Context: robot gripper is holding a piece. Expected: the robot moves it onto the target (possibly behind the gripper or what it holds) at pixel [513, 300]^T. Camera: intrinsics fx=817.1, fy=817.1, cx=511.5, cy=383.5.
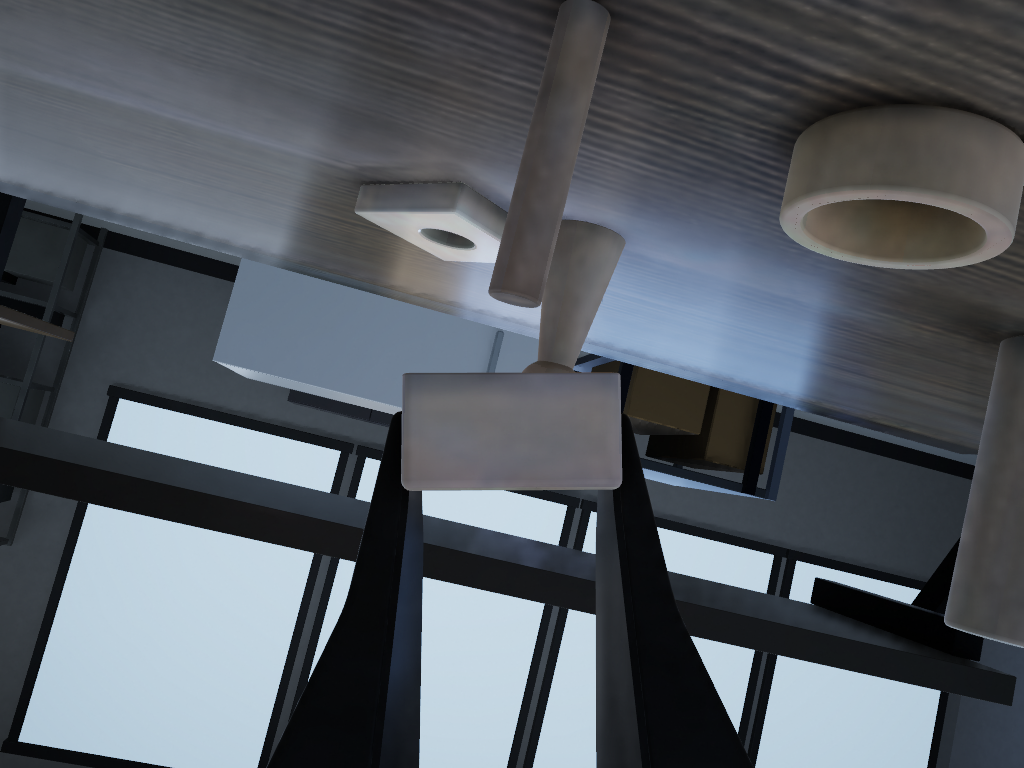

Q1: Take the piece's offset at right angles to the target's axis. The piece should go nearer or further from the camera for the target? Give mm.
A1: Further, 4.5 mm.
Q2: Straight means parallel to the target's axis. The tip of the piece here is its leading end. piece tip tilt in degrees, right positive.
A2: -14
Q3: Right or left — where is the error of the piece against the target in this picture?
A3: Right
